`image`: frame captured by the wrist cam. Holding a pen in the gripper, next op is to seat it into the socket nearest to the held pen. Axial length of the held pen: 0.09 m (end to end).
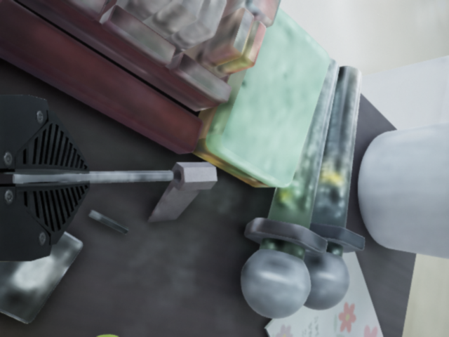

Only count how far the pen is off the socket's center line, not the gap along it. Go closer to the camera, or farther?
Closer.
